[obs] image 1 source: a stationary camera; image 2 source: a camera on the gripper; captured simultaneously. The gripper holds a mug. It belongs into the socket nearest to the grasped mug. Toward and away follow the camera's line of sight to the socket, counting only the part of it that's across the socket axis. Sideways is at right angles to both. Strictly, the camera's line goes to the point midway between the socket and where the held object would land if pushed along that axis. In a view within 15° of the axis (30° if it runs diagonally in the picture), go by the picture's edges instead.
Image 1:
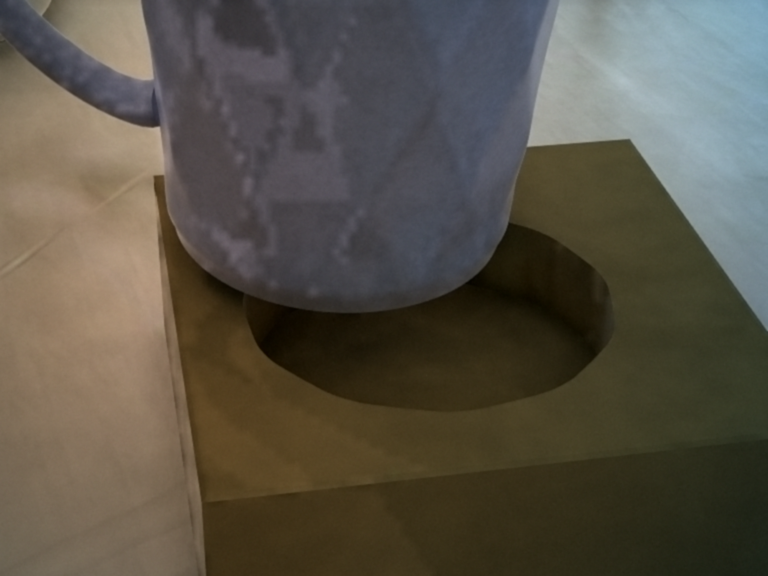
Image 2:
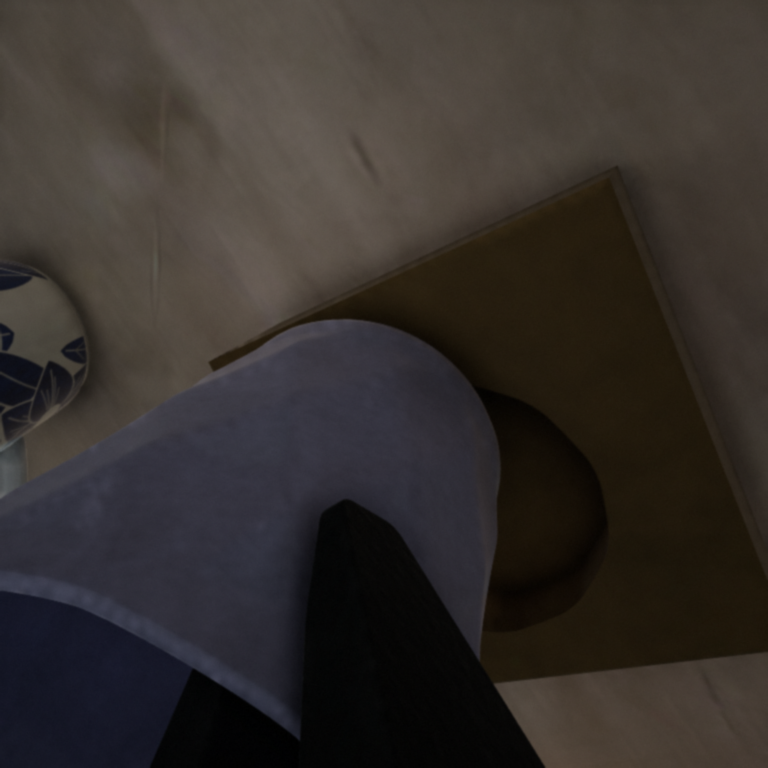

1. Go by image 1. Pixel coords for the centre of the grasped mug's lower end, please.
(337, 213)
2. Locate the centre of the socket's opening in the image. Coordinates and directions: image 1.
(429, 300)
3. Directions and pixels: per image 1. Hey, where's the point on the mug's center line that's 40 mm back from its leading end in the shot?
(347, 41)
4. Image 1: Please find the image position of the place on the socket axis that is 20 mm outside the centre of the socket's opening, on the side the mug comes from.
(432, 212)
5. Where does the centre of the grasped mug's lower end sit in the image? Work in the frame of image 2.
(362, 446)
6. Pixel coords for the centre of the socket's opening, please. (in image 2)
(459, 515)
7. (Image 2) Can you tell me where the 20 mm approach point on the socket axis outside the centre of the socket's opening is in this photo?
(438, 559)
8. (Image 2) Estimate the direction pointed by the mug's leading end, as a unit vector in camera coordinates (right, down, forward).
[0.28, -0.41, 0.87]
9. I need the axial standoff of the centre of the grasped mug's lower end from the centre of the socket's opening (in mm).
6 mm
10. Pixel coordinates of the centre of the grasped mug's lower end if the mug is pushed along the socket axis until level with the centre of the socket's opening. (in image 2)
(370, 437)
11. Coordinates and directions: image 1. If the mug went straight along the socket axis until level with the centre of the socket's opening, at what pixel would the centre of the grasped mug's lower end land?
(337, 237)
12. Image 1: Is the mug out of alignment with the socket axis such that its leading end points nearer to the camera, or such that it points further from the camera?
further
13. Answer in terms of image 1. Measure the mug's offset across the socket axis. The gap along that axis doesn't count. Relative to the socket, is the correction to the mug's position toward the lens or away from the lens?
Toward the lens
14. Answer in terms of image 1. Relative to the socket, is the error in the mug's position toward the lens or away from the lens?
Away from the lens
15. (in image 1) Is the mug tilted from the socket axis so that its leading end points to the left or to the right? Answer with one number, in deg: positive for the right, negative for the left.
-3.0
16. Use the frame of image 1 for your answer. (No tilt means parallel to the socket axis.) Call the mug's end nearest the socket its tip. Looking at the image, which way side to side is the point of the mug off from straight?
Left
